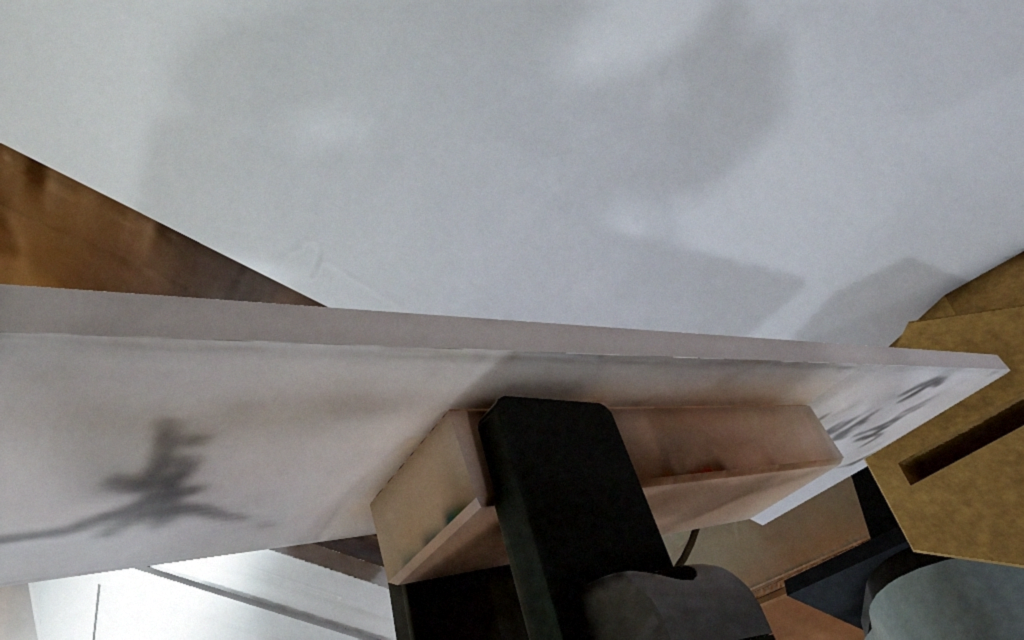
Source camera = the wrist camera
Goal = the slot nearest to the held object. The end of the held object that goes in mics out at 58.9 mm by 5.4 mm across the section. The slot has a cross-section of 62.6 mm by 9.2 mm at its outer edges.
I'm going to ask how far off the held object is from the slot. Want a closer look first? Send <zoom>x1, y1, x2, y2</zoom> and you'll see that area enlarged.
<zoom>400, 20, 1020, 640</zoom>
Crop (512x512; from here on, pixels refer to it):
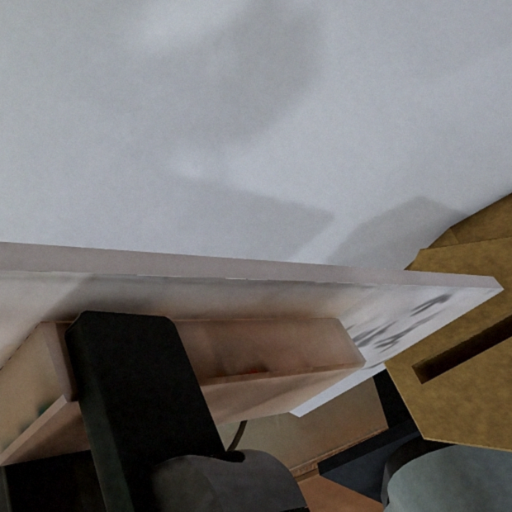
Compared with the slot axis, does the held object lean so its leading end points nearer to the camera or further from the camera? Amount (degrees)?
further, 10 degrees
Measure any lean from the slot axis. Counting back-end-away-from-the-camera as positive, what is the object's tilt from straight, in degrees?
-10 degrees
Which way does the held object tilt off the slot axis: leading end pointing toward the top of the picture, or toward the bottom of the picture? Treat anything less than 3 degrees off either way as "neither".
up
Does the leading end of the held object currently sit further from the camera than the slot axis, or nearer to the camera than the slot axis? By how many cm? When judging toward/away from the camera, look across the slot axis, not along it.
further, 0.2 cm
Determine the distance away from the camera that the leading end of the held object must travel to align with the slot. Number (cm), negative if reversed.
-0.2
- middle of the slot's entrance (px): [481, 339]
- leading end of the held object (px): [429, 326]
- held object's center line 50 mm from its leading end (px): [363, 329]
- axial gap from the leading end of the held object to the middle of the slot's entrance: 3.3 cm
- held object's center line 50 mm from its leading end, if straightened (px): [344, 303]
